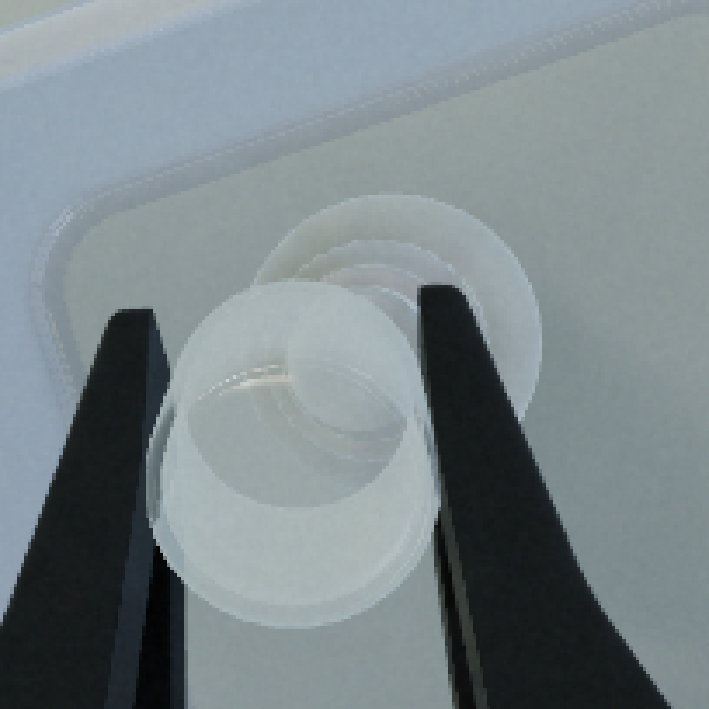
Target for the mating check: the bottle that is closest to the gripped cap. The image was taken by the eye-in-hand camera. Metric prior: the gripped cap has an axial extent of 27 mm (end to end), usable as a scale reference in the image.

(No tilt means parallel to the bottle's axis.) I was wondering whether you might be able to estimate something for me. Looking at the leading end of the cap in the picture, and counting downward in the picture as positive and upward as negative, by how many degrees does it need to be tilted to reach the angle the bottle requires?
+11°

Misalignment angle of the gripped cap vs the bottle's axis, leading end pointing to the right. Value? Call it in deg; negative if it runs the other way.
-6

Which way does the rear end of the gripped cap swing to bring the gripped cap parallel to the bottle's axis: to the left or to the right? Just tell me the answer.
left

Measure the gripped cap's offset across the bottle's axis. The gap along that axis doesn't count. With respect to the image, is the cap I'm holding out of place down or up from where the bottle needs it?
down

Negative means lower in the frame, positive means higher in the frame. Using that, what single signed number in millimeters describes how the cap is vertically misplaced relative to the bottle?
-3.1 mm
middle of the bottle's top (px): (358, 359)
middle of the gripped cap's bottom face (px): (297, 401)
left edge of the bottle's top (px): (284, 359)
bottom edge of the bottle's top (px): (358, 433)
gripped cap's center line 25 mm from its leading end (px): (293, 487)
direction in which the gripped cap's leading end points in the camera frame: [0.07, -0.01, 1.00]

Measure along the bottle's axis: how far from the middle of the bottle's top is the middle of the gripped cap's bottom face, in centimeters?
Unclear when looking along the axis: probably 0.60 to 2.30 cm. A look from the side would help.
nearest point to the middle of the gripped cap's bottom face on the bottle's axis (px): (346, 364)
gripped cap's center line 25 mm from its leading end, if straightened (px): (257, 422)
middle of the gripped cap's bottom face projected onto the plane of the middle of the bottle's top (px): (312, 393)
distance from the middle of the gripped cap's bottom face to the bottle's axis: 0.53 cm
